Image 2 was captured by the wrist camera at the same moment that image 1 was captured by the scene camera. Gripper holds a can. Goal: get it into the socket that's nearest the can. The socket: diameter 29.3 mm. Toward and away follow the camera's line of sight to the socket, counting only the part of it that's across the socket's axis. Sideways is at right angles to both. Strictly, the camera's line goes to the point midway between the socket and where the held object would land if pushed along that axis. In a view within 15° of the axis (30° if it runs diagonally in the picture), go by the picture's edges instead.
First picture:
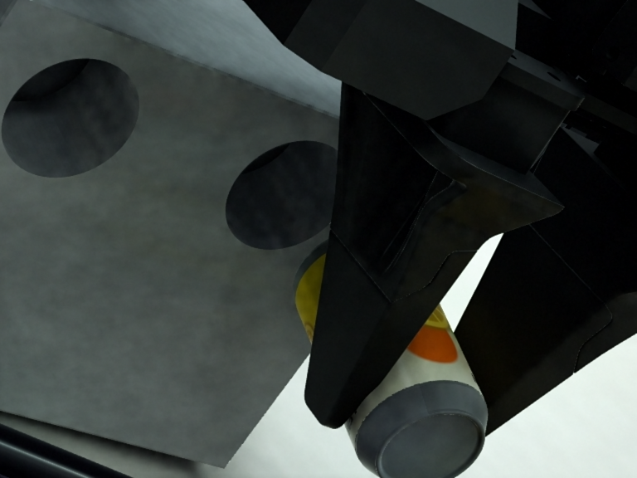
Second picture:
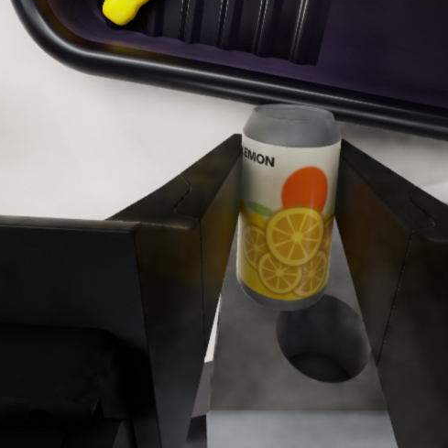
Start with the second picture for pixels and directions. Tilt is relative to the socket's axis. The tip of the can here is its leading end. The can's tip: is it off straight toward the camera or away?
Toward, by 7°.

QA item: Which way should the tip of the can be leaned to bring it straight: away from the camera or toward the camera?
The tip should be leaned 7° away from the camera.

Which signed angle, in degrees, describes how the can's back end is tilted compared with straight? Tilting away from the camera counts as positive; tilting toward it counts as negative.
+7°

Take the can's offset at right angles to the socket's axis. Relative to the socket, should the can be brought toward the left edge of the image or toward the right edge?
It should be brought toward the right edge.

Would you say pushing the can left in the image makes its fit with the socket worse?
Yes

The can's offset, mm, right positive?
-14 mm

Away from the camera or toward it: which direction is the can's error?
Away from the camera.
